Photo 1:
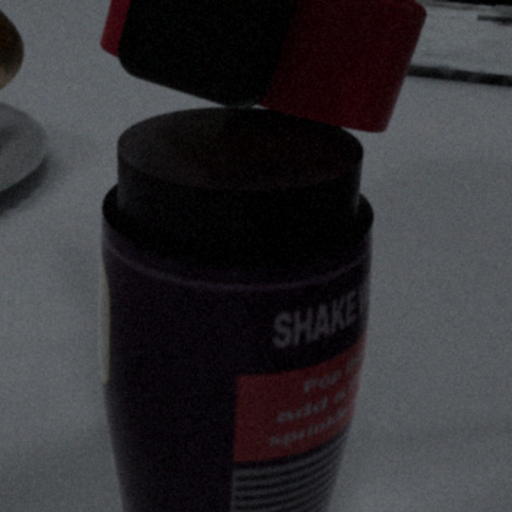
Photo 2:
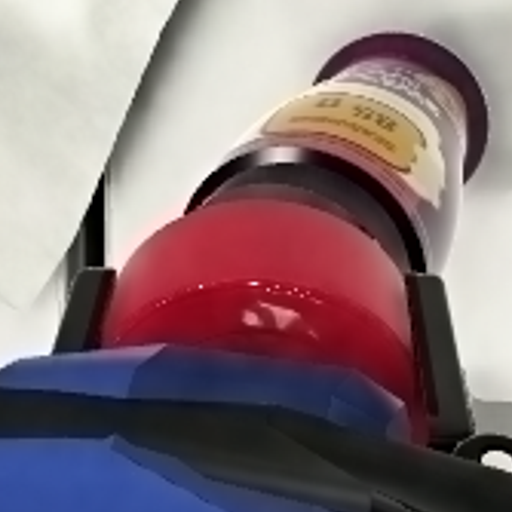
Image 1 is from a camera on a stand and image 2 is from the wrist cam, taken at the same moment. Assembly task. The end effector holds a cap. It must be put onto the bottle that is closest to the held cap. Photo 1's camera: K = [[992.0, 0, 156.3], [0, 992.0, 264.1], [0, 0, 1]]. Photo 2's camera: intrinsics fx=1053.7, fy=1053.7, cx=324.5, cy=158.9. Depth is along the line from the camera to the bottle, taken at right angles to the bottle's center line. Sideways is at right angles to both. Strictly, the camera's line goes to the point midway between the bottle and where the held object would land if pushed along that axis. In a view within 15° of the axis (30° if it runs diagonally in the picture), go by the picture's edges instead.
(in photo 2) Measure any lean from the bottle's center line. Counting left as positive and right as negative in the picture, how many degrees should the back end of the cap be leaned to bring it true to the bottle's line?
19°

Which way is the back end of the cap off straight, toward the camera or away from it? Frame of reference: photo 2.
Away from the camera, by 2°.
